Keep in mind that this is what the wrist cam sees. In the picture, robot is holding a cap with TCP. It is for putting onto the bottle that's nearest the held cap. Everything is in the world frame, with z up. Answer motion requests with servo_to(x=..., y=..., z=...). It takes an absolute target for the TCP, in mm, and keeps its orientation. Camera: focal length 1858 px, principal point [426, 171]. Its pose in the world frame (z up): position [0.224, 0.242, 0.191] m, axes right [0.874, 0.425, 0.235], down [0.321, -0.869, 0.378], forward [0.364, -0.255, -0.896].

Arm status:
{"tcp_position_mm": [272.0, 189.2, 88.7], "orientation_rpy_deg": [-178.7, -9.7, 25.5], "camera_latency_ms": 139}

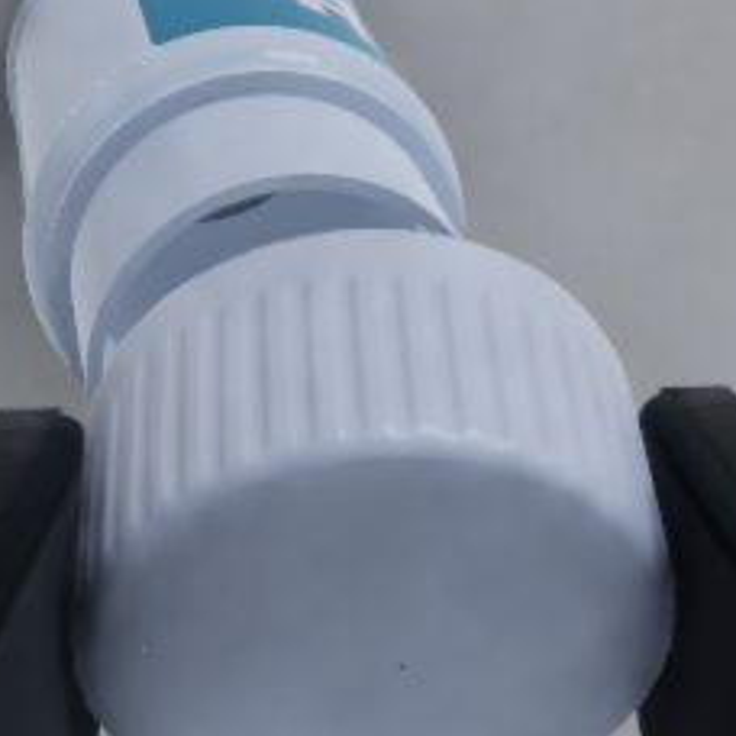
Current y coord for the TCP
189.2

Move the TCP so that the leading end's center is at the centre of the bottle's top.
servo_to(x=272.1, y=185.5, z=71.9)

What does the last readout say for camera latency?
139 ms
